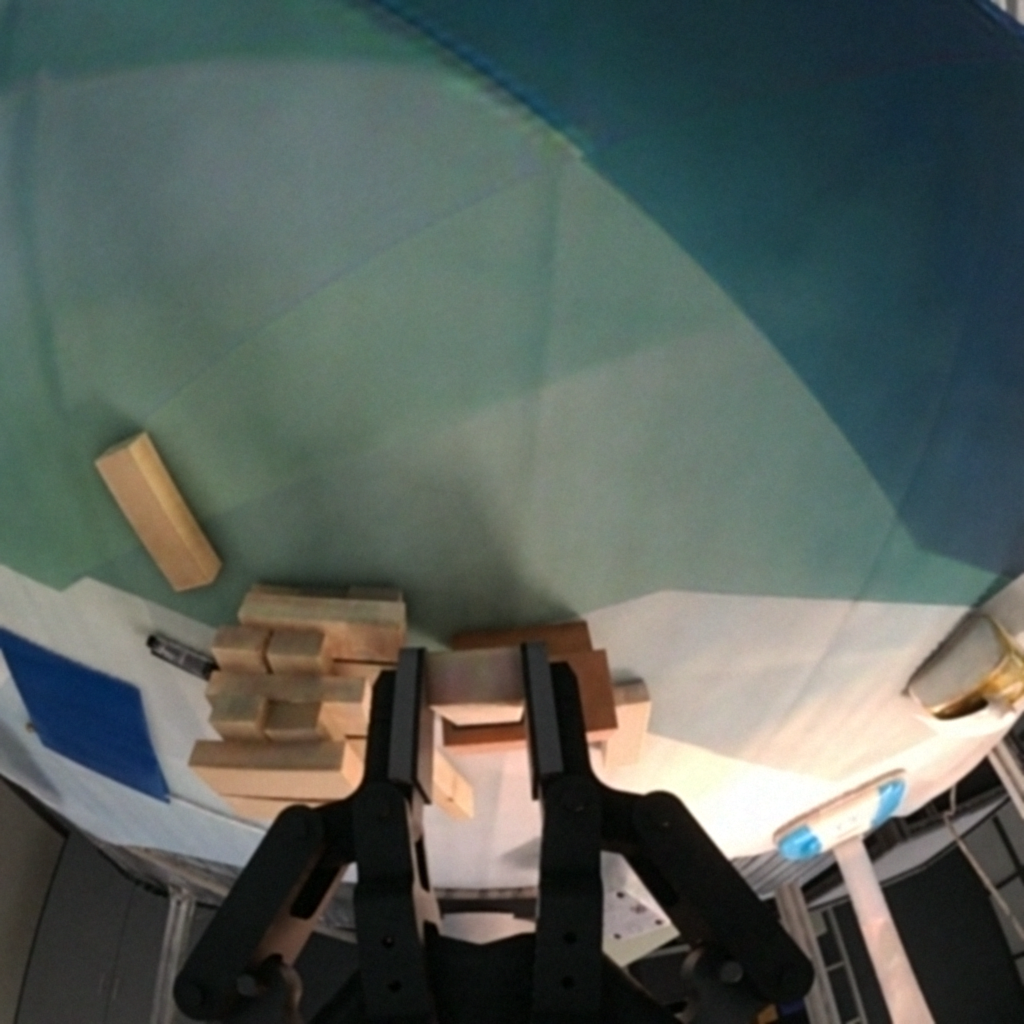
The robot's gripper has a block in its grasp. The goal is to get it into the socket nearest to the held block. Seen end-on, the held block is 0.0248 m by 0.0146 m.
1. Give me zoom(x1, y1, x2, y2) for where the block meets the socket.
zoom(360, 630, 540, 810)
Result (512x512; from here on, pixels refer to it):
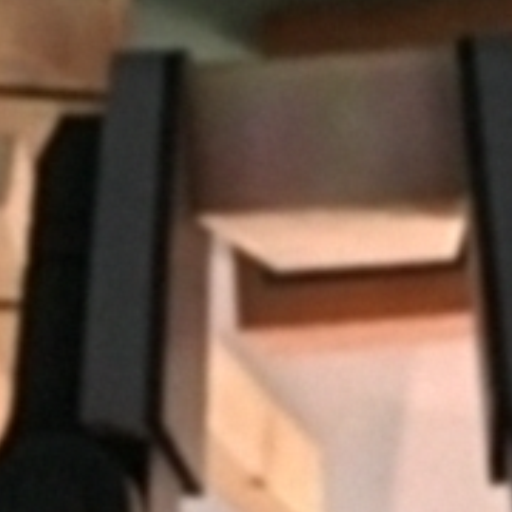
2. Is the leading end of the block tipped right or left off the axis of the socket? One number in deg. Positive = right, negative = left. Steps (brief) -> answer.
Leading end at [360, 212]
50 mm back along its center line: [340, 167]
If it were straight, that would be at [318, 123]
The difference has a component of 22.3 px right
At about 9.42 px/mm, that's 22.3 / 9.42 = 2.4 mm
Its back end leans asin(2.4 / 50) = 3° that way, so its leading end points left
=> -3
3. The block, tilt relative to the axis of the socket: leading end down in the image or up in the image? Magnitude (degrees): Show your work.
Leading end at [360, 212]
50 mm back along its center line: [340, 167]
If it were straight, that would be at [318, 123]
The difference has a component of 43.1 px down in the image
At about 9.07 px/mm, that's 43.1 / 9.07 = 4.8 mm
Its back end leans asin(4.8 / 50) = 6° that way, so its leading end points up in the image
=> up, 6°
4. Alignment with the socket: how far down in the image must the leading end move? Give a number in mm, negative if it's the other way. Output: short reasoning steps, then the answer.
Leading end at [360, 212], socket at [367, 214]
Gap along the axis ≈ 2.7 mm
Pushed straight in, it lands at [362, 216]
Its miss has a component of 1.7 px down in the image
Scale that way ≈ 6.95 px/mm
Offset = 1.7 / 6.95 = 0.2 mm
=> -0.2
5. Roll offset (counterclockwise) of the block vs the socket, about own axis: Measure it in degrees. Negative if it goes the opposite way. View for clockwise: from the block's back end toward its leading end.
-1
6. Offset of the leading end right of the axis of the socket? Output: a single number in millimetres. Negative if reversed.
-0.7
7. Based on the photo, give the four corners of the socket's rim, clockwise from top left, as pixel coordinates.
[271, 168], [455, 151], [466, 260], [278, 276]
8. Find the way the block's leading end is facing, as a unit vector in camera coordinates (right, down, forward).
[0.00, 0.44, 0.90]
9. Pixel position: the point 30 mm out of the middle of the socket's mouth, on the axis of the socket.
[346, 167]
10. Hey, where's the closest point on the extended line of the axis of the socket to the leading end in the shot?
[365, 210]
